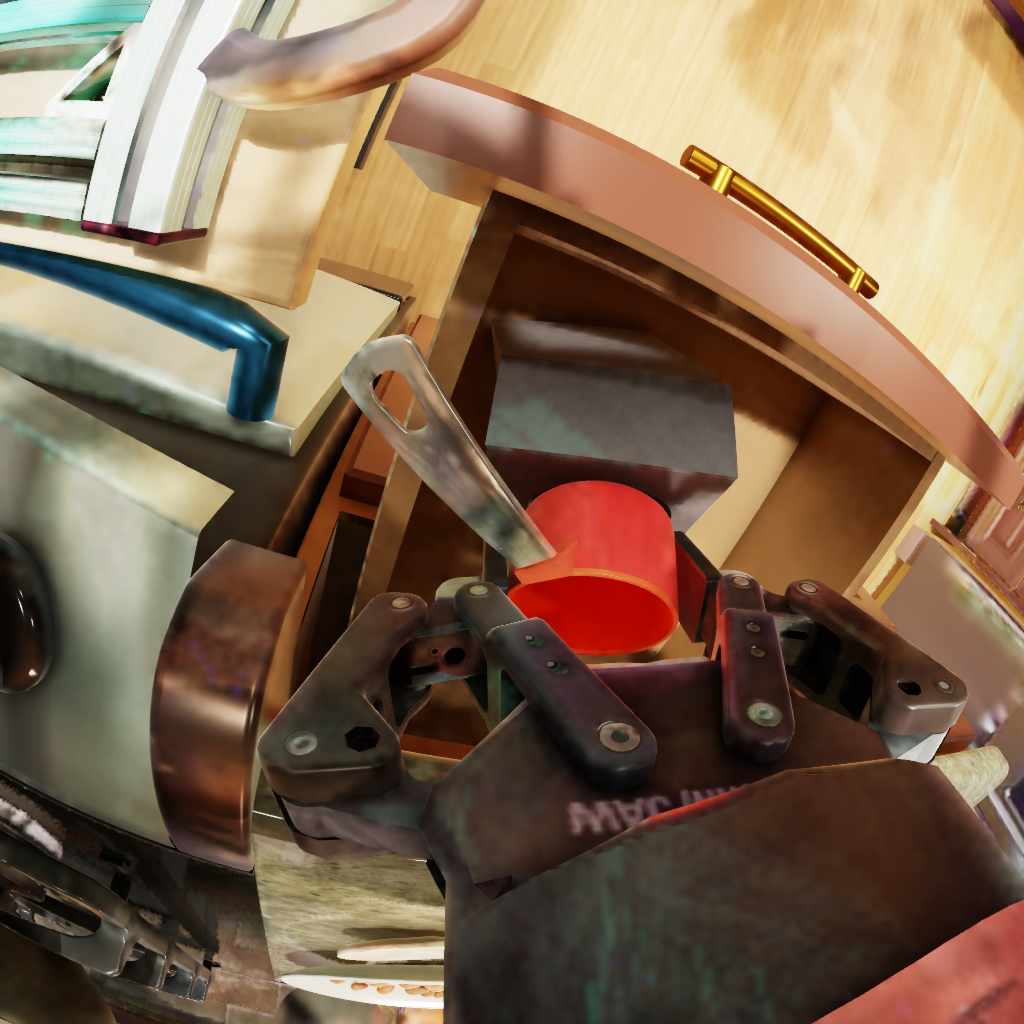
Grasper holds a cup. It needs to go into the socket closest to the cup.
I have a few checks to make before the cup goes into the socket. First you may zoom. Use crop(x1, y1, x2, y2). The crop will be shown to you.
crop(410, 370, 700, 660)
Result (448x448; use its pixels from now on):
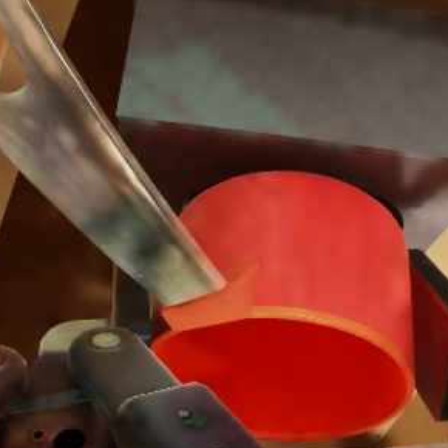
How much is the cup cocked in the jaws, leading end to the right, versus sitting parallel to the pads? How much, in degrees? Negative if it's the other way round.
11.3
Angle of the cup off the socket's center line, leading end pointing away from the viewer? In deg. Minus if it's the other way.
18.2
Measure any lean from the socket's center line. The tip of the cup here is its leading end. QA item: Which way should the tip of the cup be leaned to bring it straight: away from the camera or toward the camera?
The tip should be leaned 18.2° toward the camera.
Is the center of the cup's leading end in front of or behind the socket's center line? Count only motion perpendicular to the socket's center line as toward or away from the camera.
In front
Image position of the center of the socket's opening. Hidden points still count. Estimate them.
(293, 221)
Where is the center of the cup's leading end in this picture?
(289, 242)
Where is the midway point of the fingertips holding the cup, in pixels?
(266, 284)
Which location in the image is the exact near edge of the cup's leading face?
(295, 165)
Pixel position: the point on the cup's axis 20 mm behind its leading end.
(283, 320)
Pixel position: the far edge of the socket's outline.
(290, 256)
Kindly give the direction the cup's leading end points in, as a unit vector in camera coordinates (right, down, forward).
[0.17, -0.77, 0.61]
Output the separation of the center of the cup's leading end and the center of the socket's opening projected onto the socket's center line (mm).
11.3 mm
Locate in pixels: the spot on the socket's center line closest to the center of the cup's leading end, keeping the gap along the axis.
(289, 265)
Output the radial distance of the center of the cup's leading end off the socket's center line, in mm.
16.7 mm
